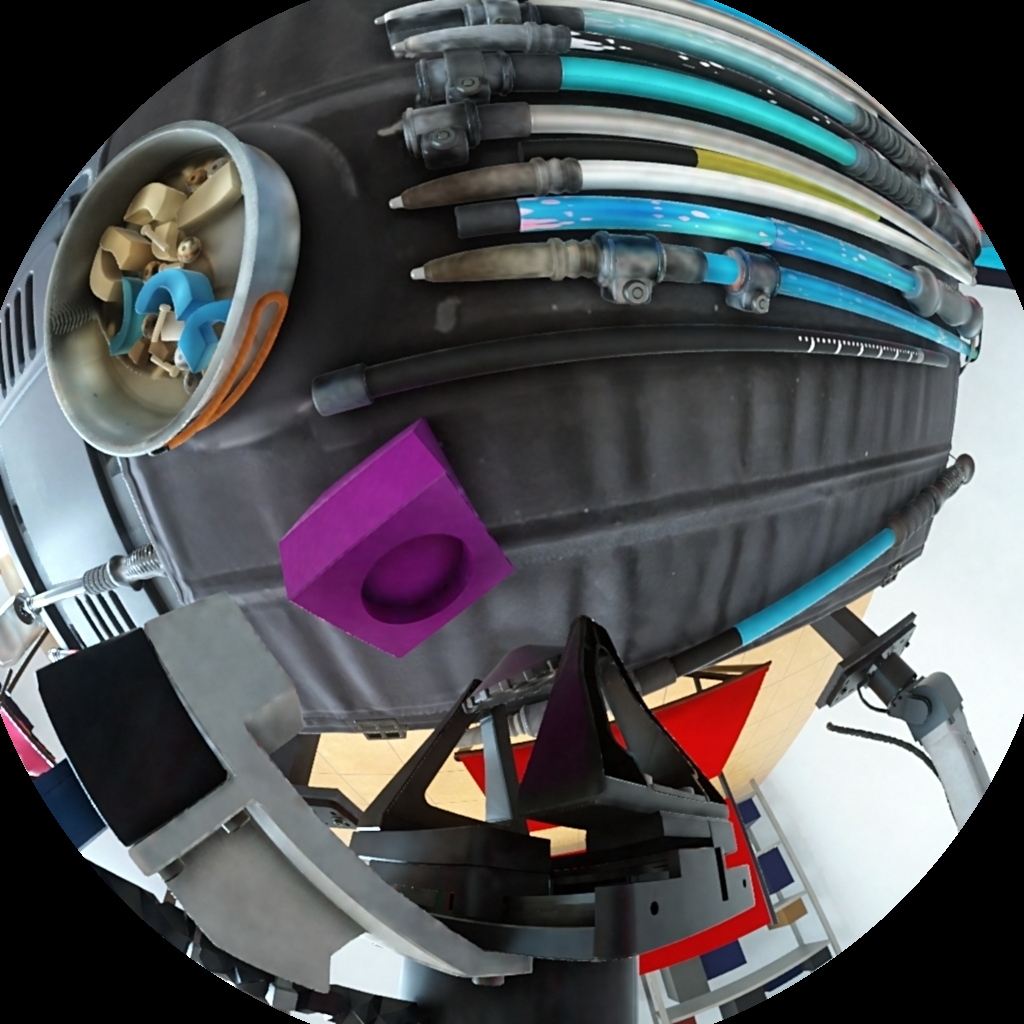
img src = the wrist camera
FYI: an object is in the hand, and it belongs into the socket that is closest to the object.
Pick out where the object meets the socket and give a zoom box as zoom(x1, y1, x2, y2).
zoom(310, 420, 680, 790)
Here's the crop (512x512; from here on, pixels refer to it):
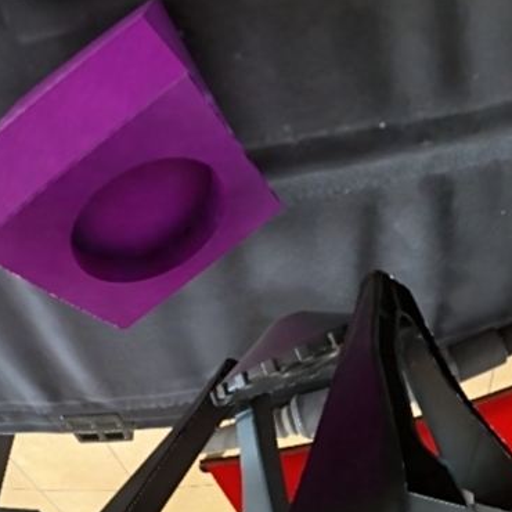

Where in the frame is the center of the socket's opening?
[152, 225]

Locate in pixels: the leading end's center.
[289, 319]

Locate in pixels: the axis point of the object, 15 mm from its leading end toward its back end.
[311, 368]

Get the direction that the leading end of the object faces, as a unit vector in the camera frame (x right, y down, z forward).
[-0.39, -0.77, 0.51]

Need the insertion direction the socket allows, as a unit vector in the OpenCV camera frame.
[-0.53, -0.56, 0.64]

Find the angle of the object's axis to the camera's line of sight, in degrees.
79°

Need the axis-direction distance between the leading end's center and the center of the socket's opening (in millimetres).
30.5 mm

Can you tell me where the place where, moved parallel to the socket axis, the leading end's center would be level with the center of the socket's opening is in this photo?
[233, 242]

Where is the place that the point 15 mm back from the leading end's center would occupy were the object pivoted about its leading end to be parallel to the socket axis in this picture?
[320, 361]

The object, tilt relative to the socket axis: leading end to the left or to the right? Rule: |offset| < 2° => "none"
right

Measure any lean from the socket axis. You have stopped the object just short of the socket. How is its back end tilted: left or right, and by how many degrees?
Left, 11°

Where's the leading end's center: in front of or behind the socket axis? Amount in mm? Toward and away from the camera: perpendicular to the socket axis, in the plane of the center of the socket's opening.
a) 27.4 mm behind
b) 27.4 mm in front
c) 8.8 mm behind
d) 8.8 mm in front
a

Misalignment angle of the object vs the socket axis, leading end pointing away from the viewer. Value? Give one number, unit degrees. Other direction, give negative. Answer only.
-12

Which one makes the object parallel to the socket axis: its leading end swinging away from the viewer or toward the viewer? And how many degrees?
away, 12°

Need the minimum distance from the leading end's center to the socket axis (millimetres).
32.0 mm
